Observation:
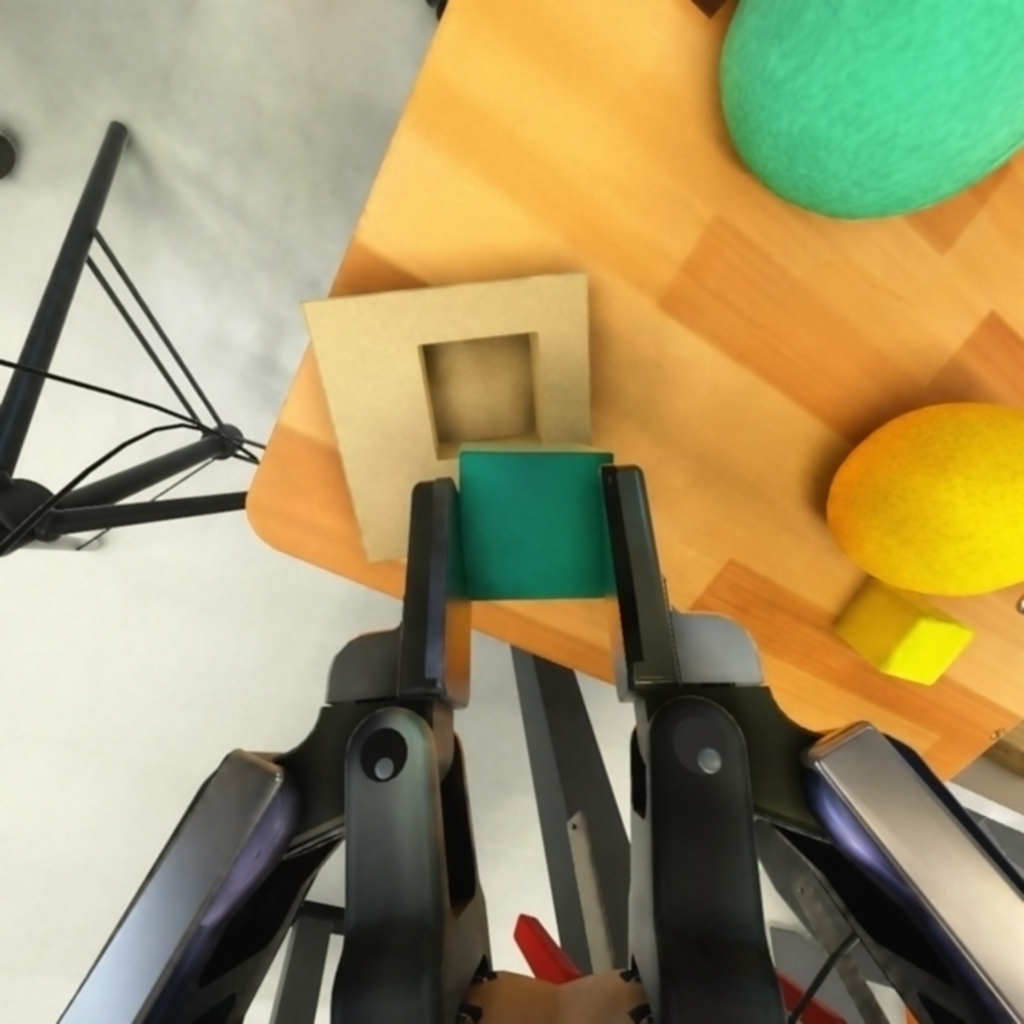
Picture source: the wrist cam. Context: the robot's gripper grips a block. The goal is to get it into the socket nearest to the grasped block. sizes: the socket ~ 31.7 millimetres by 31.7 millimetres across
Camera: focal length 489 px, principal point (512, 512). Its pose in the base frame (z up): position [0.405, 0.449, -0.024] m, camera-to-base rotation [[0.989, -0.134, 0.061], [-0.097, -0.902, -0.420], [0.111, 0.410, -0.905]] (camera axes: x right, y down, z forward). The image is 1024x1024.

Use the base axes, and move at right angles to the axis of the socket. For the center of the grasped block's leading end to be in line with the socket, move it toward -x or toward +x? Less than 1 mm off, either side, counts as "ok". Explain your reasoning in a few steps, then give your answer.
Move to the right ≈ -0.5 mm, along [0.98, 0.19, 0.00]
Move away from the viewer ≈ -21.9 mm, along [0.19, -0.98, 0.00]
x: -0.5 × 0.98 + -21.9 × 0.19 = -4.7 mm
So: -x

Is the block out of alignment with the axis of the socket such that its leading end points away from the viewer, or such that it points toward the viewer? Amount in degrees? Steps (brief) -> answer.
Leading end at (519, 501)
20 mm back along its center line: (530, 518)
If it were straight, that would be at (531, 538)
The difference has a component of 18.1 px toward the viewer
At about 4.21 px/mm, that's 18.1 / 4.21 = 4.3 mm
Its tail end leans asin(4.3 / 20) = 12° that way, so its leading end points away from the viewer
So: Away, 12°

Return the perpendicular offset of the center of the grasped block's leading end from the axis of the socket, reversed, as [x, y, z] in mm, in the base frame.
[-4.6, 21.5, 0.0]

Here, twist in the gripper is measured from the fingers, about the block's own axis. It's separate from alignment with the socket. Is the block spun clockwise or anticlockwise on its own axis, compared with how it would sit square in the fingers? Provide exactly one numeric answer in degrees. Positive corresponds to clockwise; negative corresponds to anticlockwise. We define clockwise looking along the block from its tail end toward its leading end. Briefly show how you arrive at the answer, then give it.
Across its leading end, its midline runs from (460, 501) to (577, 501)
Square in the fingers, that would run from (461, 507) to (577, 495)
So it's rolled about 6° clockwise
So: +6

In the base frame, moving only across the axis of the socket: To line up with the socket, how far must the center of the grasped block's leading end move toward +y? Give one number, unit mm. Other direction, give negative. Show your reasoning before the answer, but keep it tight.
Move to the right ≈ -0.5 mm, along [0.98, 0.19, 0.00]
Move away from the viewer ≈ -21.9 mm, along [0.19, -0.98, 0.00]
y: -0.5 × 0.19 + -21.9 × -0.98 = 21.4 mm
So: +21.4

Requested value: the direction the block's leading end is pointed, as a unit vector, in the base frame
[0.00, -0.22, -0.98]

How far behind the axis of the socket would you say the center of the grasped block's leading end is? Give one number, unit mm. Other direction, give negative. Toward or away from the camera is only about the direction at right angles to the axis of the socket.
+21.9

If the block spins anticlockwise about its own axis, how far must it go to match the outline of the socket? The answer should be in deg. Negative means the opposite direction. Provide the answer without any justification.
+8
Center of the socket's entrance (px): (485, 398)
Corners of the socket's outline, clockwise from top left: (416, 344), (538, 331), (546, 447), (436, 461)
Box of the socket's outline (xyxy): [416, 331, 546, 461]
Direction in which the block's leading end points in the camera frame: [-0.09, -0.20, 0.98]
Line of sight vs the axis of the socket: 12°

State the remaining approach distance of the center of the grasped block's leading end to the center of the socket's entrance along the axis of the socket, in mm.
Unclear from nearly end-on: probably 14 to 29 mm. A look from the side would help.
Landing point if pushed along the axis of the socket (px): (509, 470)
